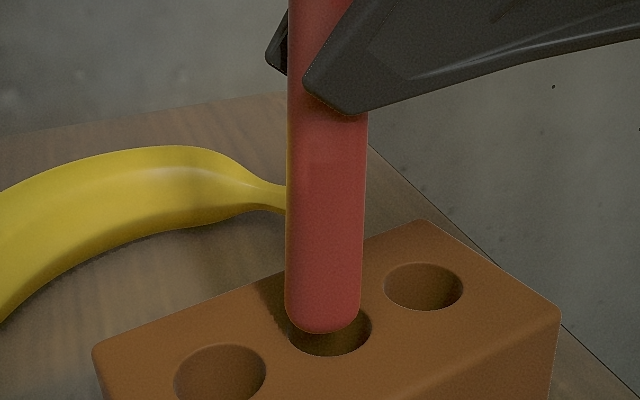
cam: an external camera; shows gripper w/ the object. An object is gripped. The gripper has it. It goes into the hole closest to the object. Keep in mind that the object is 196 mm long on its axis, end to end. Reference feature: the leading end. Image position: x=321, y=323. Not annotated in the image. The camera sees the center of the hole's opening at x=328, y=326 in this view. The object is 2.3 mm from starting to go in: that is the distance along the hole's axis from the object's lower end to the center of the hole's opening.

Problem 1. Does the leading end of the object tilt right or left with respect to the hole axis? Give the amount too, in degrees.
Left, 2 degrees
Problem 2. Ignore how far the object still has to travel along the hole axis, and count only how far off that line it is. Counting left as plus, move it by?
-1.7 mm
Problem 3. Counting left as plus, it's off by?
1.7 mm
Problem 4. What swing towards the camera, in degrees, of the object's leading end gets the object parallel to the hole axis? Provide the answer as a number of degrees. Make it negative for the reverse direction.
-3
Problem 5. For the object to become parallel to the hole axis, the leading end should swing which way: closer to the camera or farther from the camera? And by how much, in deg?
Farther, 3 degrees
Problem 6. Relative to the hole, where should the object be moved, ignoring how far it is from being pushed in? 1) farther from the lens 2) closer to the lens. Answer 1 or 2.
1
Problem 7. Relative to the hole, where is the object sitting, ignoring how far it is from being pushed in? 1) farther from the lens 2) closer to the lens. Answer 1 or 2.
2
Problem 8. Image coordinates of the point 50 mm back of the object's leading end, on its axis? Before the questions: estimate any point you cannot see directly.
x=321, y=118
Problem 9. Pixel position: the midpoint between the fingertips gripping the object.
x=304, y=86
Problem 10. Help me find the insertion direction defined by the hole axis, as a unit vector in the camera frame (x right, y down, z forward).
[0.04, 0.87, 0.49]
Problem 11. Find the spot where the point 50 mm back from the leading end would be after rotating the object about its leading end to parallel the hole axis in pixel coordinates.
x=310, y=122
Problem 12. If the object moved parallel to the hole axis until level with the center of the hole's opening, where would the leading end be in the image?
x=321, y=330
